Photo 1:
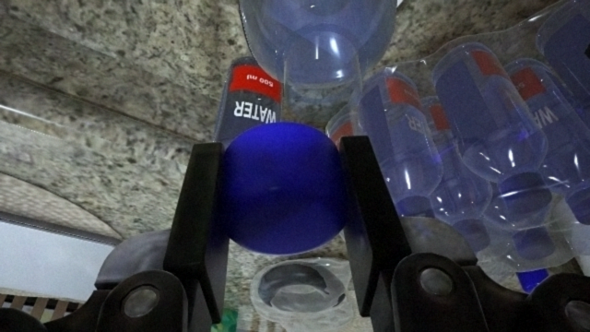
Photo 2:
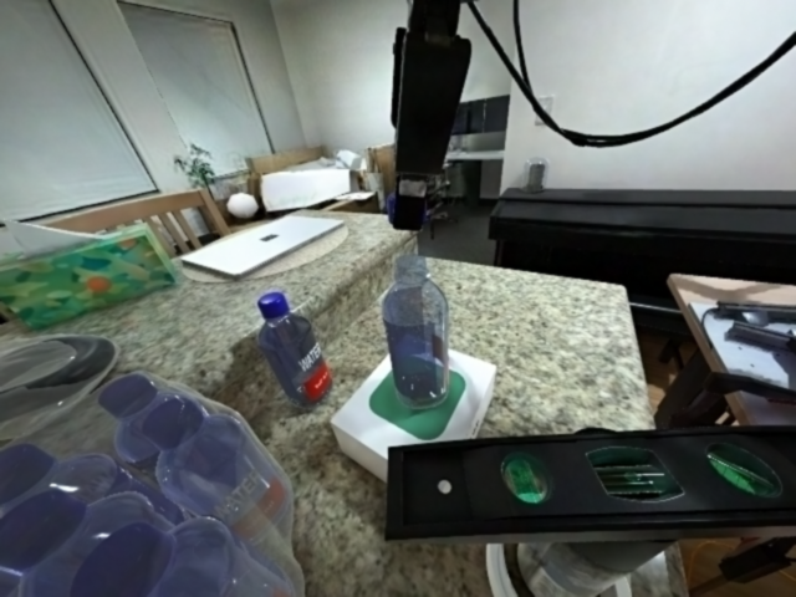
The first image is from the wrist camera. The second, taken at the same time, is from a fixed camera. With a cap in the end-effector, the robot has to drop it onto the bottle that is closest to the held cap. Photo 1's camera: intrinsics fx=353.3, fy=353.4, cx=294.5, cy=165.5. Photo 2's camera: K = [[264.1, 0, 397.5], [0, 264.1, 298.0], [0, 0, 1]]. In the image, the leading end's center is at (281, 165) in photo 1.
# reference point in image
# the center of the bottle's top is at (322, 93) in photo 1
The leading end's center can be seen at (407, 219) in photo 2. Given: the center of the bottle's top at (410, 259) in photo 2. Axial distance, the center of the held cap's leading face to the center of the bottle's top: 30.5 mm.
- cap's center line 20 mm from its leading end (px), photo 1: (285, 230)
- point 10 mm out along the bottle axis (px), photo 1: (323, 114)
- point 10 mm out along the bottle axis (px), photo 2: (409, 248)
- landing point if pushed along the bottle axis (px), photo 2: (410, 253)
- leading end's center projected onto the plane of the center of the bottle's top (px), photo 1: (284, 92)
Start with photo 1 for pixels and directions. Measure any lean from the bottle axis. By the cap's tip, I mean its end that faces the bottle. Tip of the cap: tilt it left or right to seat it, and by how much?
Right by 4.3°
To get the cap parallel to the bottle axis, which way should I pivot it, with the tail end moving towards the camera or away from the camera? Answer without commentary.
away
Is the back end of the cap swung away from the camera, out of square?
No
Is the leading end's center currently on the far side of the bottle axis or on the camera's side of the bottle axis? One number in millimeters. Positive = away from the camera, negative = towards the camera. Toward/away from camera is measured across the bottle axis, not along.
-0.5
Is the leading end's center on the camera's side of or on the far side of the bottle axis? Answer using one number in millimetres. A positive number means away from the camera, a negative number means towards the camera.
-0.5
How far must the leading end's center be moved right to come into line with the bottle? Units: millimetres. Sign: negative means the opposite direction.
12.1
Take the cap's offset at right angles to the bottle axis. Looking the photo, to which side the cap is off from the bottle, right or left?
Left
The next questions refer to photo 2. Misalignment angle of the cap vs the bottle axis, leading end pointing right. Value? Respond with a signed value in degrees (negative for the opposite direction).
-2.2
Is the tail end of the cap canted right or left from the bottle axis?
right
